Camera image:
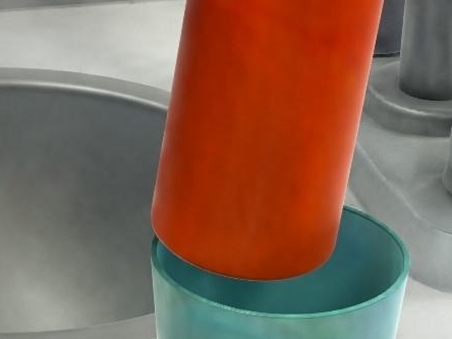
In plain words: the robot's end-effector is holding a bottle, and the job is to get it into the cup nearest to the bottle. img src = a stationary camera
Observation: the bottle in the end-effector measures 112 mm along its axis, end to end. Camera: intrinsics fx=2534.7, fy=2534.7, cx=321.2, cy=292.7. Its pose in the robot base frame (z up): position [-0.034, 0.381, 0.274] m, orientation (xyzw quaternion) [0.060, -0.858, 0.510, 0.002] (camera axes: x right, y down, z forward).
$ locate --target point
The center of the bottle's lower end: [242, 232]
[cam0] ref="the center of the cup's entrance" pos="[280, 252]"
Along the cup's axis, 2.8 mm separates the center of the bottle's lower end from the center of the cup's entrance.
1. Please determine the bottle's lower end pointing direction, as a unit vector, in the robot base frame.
[0.11, -0.06, -0.99]
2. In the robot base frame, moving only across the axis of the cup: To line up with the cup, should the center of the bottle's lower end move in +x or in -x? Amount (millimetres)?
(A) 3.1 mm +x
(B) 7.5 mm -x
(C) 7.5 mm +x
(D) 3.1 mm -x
B
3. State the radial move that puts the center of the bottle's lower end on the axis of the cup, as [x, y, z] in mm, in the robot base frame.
[-7.5, 1.4, 0.0]
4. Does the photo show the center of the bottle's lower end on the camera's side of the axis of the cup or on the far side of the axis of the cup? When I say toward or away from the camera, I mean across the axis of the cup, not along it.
far side
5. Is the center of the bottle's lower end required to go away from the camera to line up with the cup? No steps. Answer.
no
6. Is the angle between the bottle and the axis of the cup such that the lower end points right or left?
left
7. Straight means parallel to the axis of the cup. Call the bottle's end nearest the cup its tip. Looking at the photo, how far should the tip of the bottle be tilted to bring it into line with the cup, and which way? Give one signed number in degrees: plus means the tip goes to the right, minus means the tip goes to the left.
6°
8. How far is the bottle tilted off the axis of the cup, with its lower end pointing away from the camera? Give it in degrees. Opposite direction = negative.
+4
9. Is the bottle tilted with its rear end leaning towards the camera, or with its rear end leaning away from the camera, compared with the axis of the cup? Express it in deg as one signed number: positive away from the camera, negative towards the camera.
-4
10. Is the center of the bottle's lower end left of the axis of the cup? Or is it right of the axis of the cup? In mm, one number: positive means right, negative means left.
-7.4
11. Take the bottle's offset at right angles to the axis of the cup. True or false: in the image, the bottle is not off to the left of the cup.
False
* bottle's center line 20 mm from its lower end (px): [259, 140]
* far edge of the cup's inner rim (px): [283, 197]
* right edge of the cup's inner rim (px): [404, 260]
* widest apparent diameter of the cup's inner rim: 246 px
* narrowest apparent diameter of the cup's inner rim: 115 px
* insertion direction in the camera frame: [-0.06, 0.87, 0.48]
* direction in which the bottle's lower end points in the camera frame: [-0.17, 0.83, 0.53]
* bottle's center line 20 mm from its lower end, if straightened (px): [247, 135]
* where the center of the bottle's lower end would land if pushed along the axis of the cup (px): [241, 245]
